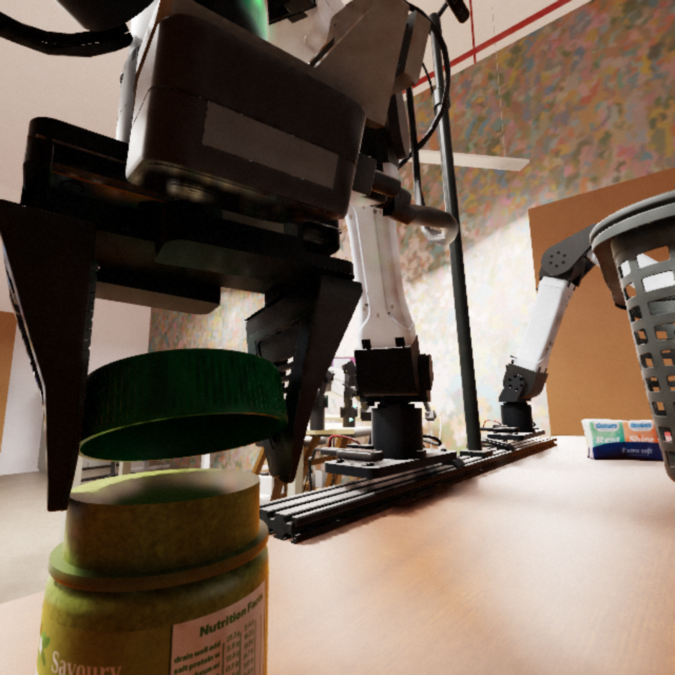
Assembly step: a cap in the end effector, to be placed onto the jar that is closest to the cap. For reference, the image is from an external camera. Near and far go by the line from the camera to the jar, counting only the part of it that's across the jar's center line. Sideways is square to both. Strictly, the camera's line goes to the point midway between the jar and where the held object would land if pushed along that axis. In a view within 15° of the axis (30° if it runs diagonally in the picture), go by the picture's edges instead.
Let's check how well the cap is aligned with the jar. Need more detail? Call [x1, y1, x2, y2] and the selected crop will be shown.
[10, 280, 400, 670]
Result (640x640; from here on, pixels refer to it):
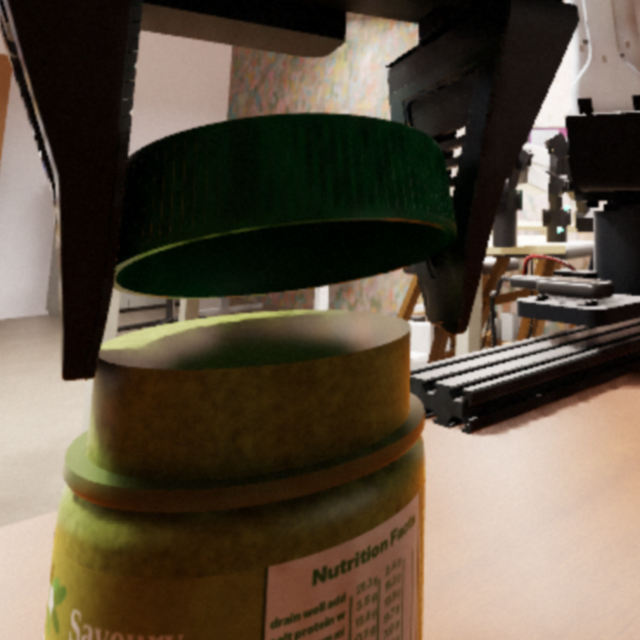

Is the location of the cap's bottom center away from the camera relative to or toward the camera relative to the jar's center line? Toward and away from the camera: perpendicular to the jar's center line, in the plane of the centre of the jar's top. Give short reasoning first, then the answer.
Bottom at (296, 263), jar at (265, 332)
Gap along the axis ≈ 14.3 mm
Pushed straight on, it lands at (293, 335)
Its miss has a component of 5.0 px toward the camera
Scale that way ≈ 0.87 px/mm
Offset = 5.0 / 0.87 = 5.7 mm
Final answer: Toward

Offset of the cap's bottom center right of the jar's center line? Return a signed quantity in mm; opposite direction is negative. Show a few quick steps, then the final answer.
Bottom at (296, 263), jar at (265, 332)
Gap along the axis ≈ 14.3 mm
Pushed straight on, it lands at (293, 335)
Its miss has a component of 27.4 px right
Scale that way ≈ 5.2 px/mm
Offset = 27.4 / 5.2 = 5.3 mm
Final answer: 5.3

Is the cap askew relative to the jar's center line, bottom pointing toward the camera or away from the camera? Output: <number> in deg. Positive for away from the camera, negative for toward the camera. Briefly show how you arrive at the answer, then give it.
If it were straight, the cap would be seen about 86° from end-on
It's seen about 102° from end-on
Its upper end leans 102 - 86 = 16° away from the camera, so its bottom points toward the camera
Final answer: -16

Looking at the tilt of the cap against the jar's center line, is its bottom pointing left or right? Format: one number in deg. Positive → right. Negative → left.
5

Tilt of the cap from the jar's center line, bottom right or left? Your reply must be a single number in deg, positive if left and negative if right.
-5

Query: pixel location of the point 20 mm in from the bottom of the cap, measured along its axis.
(292, 172)

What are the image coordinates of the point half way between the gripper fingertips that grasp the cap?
(288, 347)

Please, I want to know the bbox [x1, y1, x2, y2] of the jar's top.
[95, 310, 410, 367]

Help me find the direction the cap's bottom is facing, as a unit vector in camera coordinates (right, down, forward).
[0.19, 0.90, -0.38]

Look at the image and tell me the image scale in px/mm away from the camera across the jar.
0.9

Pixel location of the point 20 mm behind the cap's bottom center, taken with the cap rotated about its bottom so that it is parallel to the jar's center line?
(301, 167)
